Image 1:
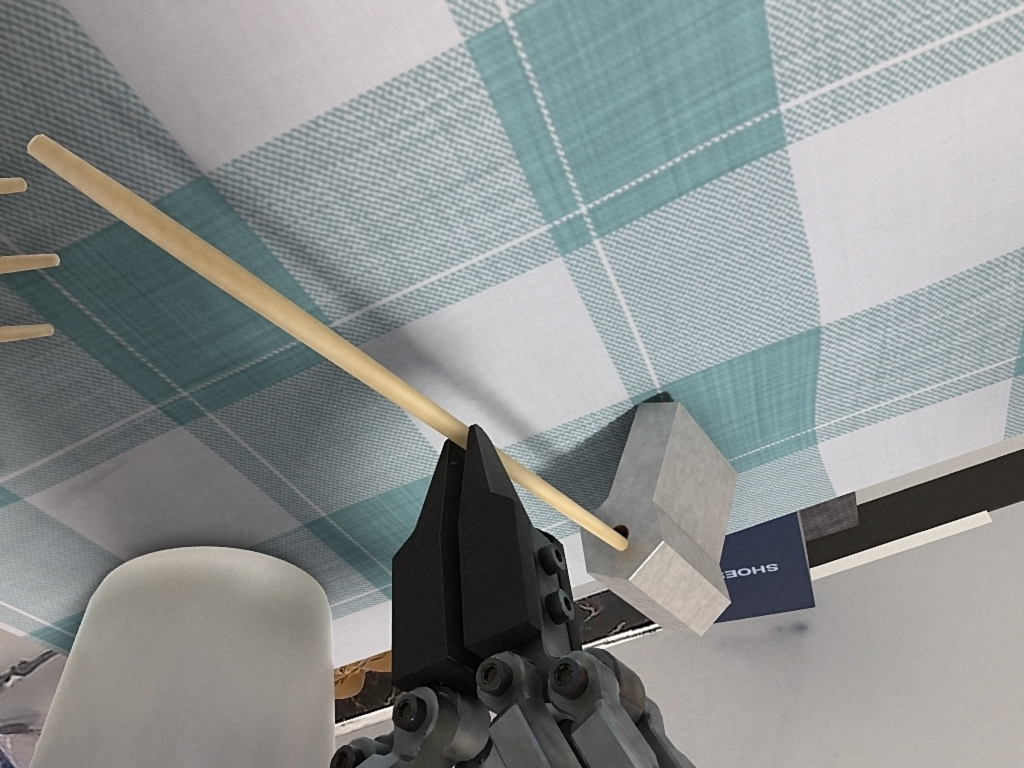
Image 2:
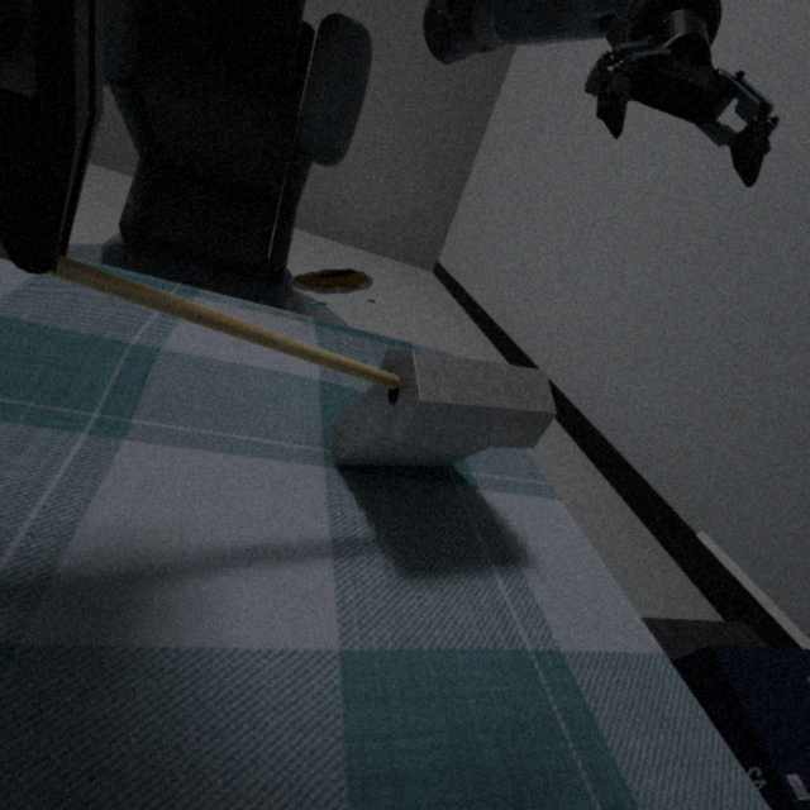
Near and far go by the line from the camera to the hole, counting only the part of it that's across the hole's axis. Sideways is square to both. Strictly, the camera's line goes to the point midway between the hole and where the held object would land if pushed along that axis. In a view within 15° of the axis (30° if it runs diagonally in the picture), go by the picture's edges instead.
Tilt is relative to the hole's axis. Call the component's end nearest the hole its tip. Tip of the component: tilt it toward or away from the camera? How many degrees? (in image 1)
Toward, 10.8°
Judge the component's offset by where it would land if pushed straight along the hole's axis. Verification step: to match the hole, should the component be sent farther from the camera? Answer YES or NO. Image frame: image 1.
YES
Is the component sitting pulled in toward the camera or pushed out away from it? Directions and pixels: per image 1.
Pulled in toward the camera, 4 mm.
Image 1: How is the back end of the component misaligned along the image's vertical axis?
Tilted down
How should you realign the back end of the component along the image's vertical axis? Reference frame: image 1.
Tilt it up
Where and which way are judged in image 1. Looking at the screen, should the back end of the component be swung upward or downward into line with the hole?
upward
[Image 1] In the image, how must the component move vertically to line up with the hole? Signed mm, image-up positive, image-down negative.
+2 mm
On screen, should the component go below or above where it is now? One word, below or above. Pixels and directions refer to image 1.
above
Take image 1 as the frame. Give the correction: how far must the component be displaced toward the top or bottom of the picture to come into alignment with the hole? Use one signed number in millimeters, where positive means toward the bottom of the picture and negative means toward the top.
-2 mm
